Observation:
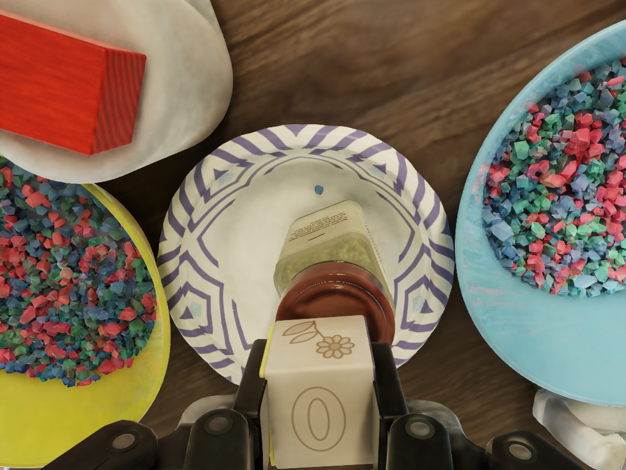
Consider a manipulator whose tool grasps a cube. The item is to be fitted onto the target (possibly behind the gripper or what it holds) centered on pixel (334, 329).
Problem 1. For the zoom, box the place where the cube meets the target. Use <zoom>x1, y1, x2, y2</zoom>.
<zoom>150, 190, 430, 470</zoom>
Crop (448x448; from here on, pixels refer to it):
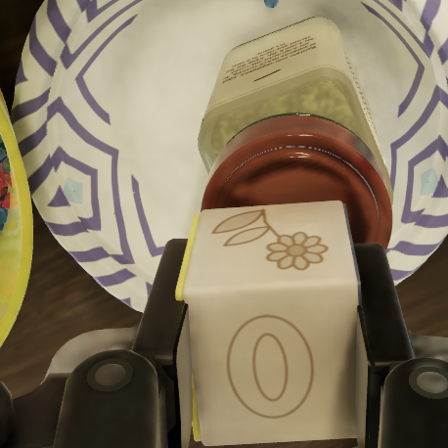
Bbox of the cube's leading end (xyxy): [194, 198, 353, 341]
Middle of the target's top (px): [295, 223]
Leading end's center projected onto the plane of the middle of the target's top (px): [276, 222]

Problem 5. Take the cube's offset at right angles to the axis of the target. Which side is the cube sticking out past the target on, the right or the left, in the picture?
left

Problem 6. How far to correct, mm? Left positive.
-4 mm

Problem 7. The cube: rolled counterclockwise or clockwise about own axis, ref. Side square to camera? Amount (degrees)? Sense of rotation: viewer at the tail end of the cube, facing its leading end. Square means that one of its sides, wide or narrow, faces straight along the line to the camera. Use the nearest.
5° counterclockwise

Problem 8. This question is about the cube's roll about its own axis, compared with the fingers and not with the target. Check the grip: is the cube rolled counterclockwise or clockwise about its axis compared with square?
Counterclockwise
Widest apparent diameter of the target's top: 194 px
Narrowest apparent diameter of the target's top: 172 px
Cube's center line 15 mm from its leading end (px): [274, 314]

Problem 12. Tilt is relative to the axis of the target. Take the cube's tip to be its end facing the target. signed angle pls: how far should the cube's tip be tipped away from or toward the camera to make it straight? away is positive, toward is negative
-2°

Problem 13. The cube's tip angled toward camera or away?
away
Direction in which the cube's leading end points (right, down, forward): [0.02, -0.26, 0.97]

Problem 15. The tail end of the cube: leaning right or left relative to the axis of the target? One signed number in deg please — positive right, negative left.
1

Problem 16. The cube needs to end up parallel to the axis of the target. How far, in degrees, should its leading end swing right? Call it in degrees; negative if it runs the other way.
1
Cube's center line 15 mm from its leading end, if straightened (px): [273, 317]
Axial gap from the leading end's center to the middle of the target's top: 21 mm
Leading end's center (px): [275, 272]
